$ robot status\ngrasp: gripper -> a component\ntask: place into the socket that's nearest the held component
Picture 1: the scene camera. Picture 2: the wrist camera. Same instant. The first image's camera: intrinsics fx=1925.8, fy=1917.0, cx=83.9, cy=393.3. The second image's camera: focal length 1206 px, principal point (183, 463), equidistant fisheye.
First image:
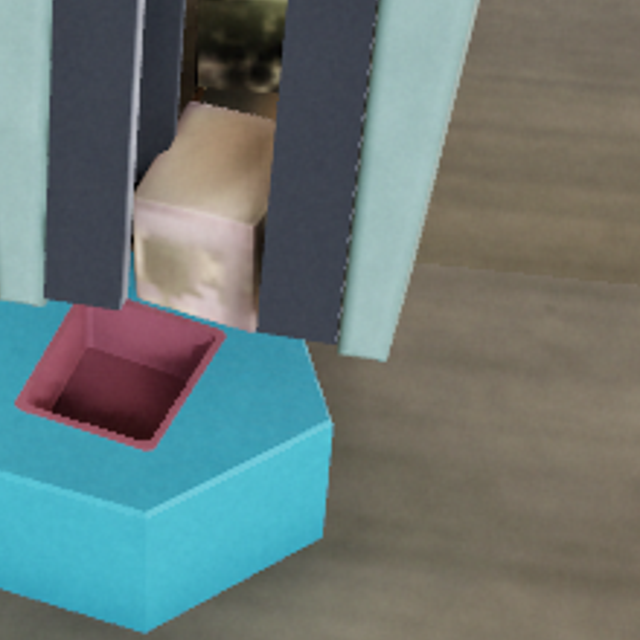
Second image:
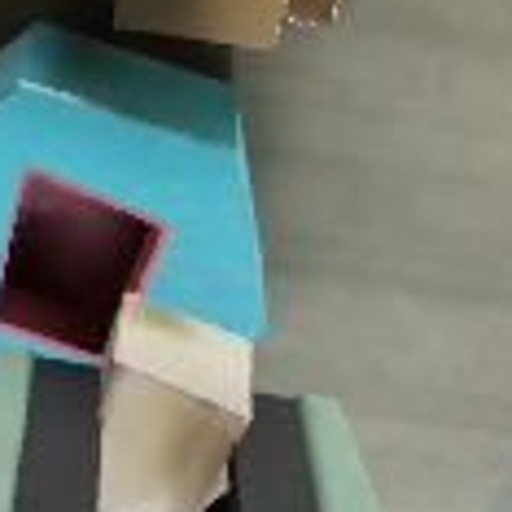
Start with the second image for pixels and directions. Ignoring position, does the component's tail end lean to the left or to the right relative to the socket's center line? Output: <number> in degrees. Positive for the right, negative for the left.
0
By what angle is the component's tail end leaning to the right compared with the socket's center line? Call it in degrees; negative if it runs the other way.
0
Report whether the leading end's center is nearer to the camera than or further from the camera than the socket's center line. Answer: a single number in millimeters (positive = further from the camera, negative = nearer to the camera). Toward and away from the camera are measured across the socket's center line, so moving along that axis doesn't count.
+2
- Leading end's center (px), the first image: (221, 261)
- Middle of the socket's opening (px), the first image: (116, 364)
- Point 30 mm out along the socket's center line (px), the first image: (117, 126)
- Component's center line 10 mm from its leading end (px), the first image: (225, 180)
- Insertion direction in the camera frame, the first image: [0.01, 0.78, 0.62]
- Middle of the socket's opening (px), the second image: (69, 270)
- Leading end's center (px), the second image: (158, 379)
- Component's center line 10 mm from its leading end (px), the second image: (155, 444)
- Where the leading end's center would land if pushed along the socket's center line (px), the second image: (162, 291)
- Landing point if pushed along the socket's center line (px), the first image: (215, 384)
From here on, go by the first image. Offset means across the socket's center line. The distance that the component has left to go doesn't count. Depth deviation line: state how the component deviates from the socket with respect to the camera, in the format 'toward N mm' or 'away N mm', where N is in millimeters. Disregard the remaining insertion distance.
toward 3 mm
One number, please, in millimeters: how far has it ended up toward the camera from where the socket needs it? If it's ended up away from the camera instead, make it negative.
+3 mm
